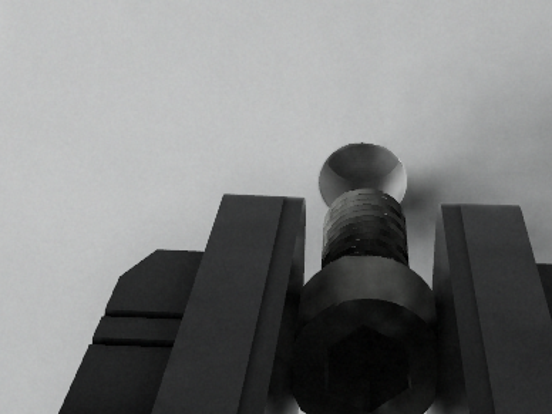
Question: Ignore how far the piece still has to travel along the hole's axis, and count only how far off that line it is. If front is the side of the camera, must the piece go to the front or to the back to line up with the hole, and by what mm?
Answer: To the front, 2 mm.
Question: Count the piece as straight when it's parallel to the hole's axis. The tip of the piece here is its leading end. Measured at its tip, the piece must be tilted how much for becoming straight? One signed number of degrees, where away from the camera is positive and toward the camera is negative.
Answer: -3°
